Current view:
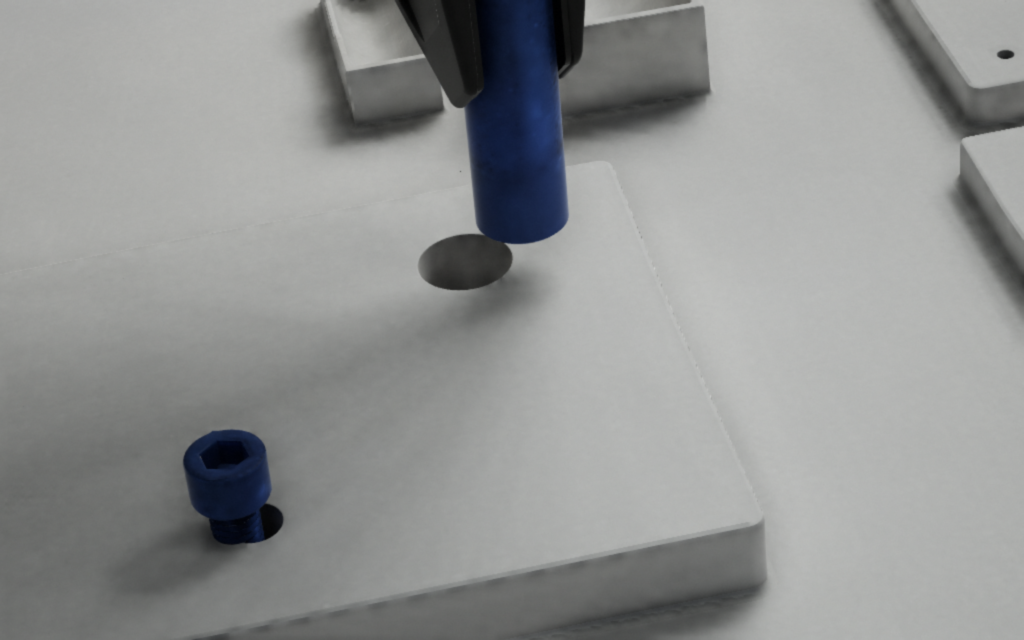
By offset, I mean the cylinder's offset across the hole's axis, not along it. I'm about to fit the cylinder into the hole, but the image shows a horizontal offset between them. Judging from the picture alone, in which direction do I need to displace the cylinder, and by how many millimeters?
Left, 10.7 mm.
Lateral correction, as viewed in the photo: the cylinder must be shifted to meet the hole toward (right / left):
Left
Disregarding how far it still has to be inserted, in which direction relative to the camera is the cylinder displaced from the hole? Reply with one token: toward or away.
toward
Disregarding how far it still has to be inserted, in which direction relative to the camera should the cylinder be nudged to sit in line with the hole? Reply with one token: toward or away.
away
